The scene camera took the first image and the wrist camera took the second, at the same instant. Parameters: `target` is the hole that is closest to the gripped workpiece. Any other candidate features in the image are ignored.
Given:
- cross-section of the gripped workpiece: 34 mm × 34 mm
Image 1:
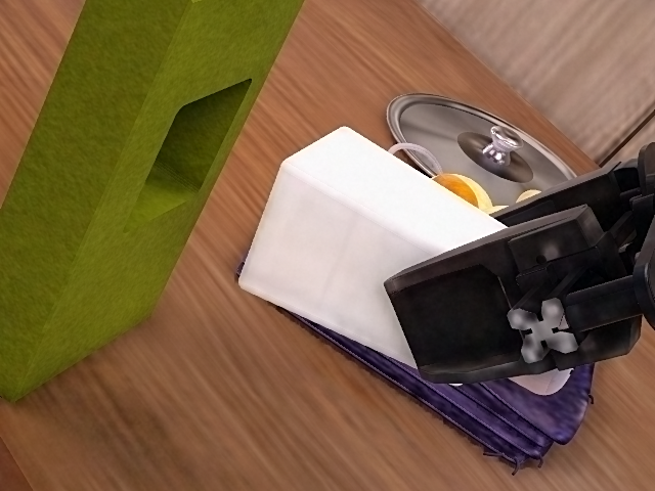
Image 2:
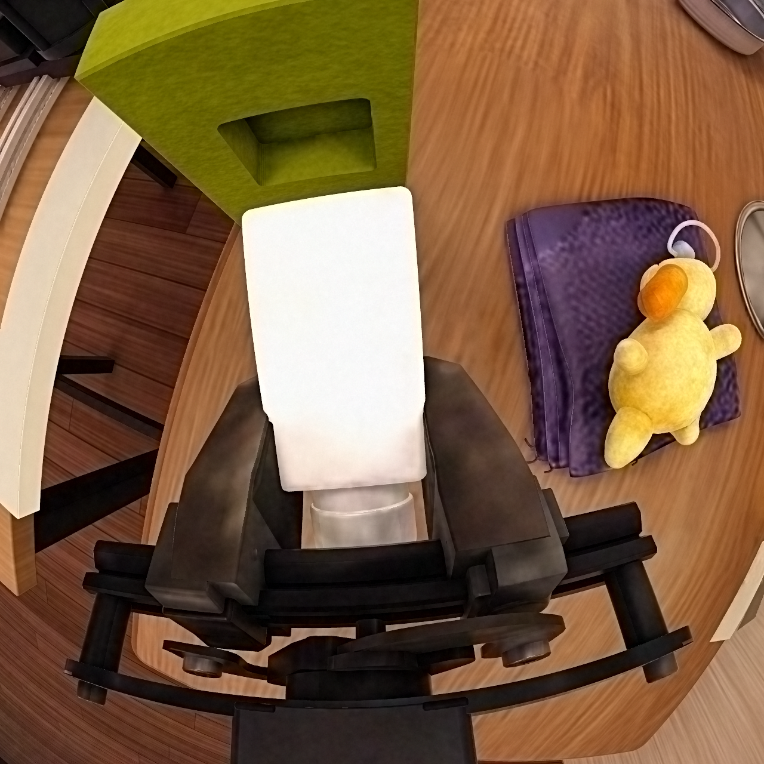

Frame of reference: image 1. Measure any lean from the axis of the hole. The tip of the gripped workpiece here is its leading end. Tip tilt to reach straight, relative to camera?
2° toward the camera.

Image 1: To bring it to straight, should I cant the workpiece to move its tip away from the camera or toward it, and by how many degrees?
Tip toward the camera, 2°

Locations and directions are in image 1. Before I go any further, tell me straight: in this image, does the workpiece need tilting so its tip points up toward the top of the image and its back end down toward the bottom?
Yes

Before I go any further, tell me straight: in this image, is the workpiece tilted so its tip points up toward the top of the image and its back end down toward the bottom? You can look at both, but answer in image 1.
No

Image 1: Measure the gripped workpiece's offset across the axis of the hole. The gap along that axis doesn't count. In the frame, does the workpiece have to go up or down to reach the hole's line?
It has to go down in the frame.

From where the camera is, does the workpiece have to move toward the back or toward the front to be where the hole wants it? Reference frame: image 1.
front
